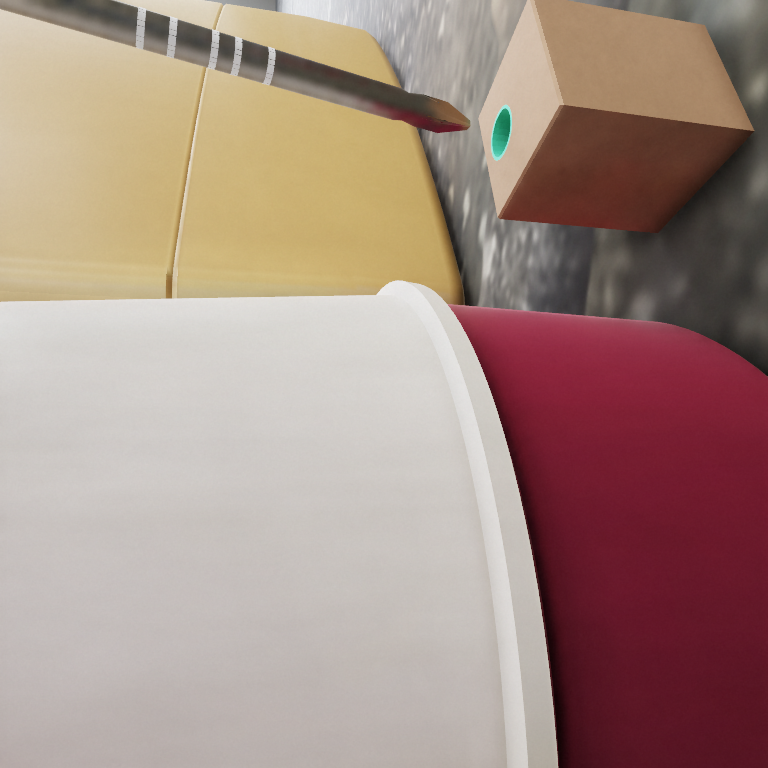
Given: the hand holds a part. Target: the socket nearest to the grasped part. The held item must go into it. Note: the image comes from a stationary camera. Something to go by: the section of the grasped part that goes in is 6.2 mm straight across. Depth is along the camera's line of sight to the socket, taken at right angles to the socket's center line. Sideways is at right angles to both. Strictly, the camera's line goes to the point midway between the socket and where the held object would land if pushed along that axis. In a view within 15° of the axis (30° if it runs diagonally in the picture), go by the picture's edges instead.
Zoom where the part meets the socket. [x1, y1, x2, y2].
[380, 50, 560, 230]
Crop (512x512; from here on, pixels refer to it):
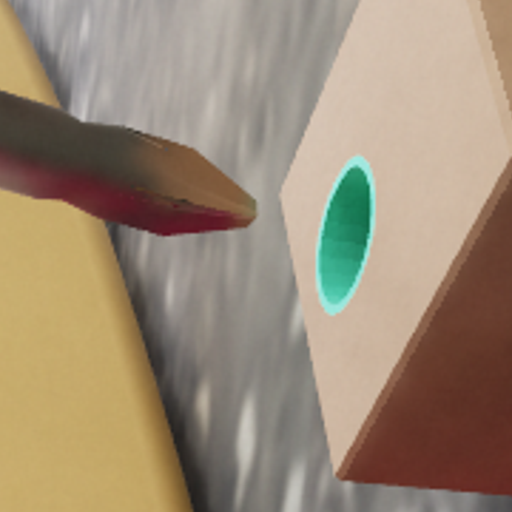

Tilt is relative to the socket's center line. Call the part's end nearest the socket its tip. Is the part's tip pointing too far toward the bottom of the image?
Yes

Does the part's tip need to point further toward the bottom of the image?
No

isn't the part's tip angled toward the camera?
no

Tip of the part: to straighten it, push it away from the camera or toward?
Toward

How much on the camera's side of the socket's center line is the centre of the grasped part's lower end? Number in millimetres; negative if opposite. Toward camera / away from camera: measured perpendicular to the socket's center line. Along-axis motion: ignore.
-0.8

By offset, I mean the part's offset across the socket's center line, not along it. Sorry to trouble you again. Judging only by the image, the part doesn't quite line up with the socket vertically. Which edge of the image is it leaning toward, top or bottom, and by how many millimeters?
Top, 0.7 mm

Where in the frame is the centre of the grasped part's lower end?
(257, 216)

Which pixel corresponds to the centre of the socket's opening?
(344, 236)

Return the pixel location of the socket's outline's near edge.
(368, 239)

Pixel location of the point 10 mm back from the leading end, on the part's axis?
(143, 182)

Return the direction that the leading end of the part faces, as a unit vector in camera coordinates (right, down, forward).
[0.91, 0.07, 0.41]

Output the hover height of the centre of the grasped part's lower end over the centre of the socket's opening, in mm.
7.0

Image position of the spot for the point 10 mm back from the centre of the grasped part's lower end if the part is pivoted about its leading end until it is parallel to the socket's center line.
(132, 200)

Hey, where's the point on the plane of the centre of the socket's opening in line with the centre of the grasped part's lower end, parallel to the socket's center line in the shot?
(342, 226)

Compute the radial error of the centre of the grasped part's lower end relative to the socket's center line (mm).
1.0
